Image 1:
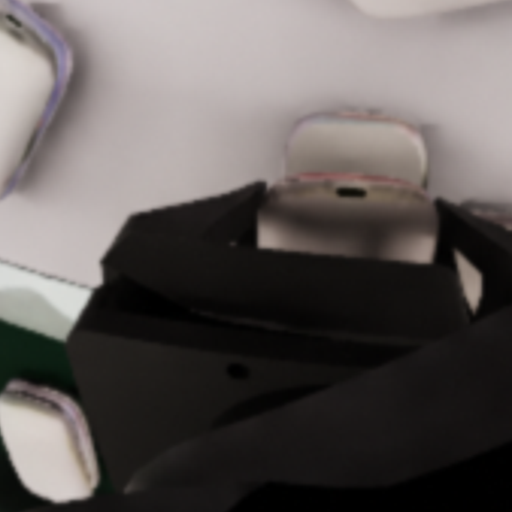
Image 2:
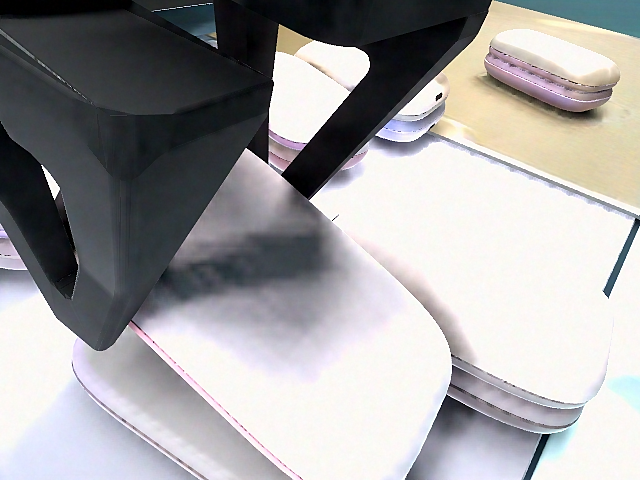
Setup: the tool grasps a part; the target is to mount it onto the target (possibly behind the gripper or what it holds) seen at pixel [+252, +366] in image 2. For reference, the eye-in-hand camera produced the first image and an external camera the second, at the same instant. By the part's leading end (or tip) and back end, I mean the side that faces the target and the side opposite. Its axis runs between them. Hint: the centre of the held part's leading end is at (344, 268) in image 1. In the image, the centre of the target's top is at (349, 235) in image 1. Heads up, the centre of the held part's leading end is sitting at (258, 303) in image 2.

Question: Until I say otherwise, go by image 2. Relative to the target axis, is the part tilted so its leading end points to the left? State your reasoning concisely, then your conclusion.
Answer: Leading end at (258, 303)
10 mm back along its center line: (275, 280)
If it were straight, that would be at (261, 272)
The difference has a component of 14.7 px to the right
At about 4.42 px/mm, that's 14.7 / 4.42 = 3.3 mm
Its back end leans asin(3.3 / 10) = 19° that way, so its leading end points to the left
=> yes
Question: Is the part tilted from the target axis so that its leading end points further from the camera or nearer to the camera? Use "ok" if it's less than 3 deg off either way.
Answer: further
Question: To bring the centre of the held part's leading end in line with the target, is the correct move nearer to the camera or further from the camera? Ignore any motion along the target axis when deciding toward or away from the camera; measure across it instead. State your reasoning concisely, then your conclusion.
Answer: Image 2: leading end at (258, 303), target at (252, 366)
Image 1: leading end at (344, 268), target at (349, 235)
Let g be the gap along the axis, d the offset away from image 2's camera, and s the offset to the right in image 2
s ≈ 0.2 mm
In image 2 it looks 14.7 mm out along the axis: 0.62 g + 0.78 d = 14.7
In image 1 it looks 11.9 mm out along the axis: 0.46 g - 0.48 d + 0.75 s = 11.9
Solving: g = 24.7 mm, d = -0.8 mm
=> further
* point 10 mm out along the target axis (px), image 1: (348, 247)
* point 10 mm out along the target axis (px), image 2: (254, 341)
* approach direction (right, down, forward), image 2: [-0.14, 0.79, 0.60]
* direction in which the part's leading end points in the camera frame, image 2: [-0.46, 0.60, 0.66]
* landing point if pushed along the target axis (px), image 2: (252, 369)
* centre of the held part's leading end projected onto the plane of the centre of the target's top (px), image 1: (347, 236)
